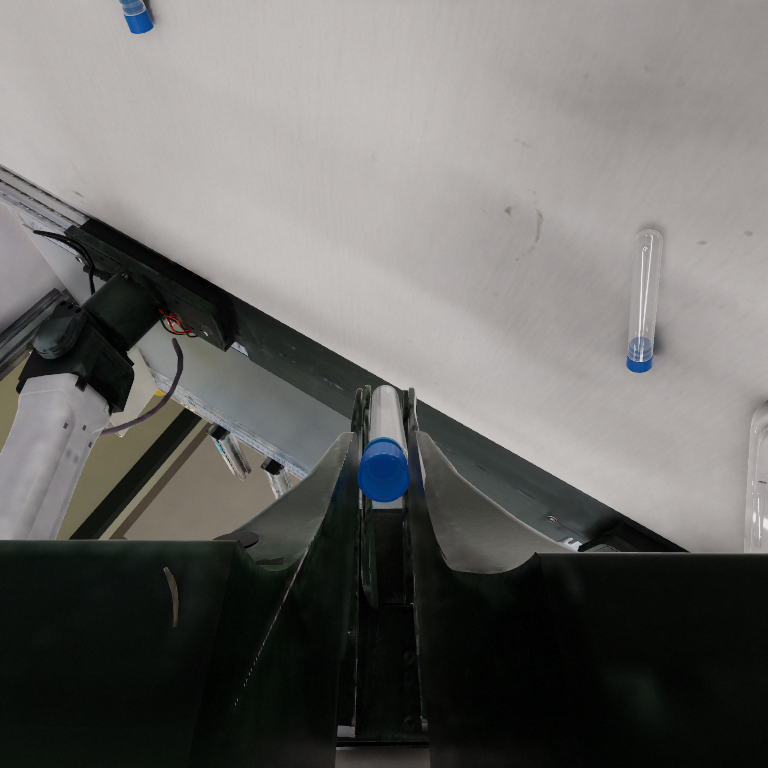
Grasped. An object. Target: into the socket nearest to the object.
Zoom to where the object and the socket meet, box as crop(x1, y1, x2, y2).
crop(320, 360, 460, 500)
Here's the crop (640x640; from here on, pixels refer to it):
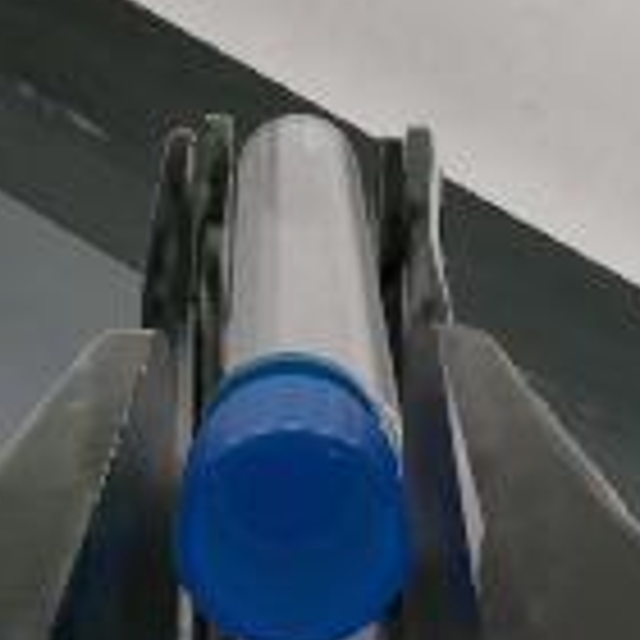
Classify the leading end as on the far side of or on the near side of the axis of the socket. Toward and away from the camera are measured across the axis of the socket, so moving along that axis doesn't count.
near side
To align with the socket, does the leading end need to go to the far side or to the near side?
far side
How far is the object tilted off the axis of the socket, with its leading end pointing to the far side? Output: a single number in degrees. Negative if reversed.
0
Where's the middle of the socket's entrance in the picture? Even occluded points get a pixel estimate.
(315,456)
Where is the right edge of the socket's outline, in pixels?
(402,452)
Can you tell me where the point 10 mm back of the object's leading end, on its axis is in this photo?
(291,494)
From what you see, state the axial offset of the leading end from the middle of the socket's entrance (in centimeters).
1.15
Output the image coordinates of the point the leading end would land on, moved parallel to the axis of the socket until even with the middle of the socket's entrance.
(287,364)
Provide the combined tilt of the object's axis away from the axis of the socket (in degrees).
0
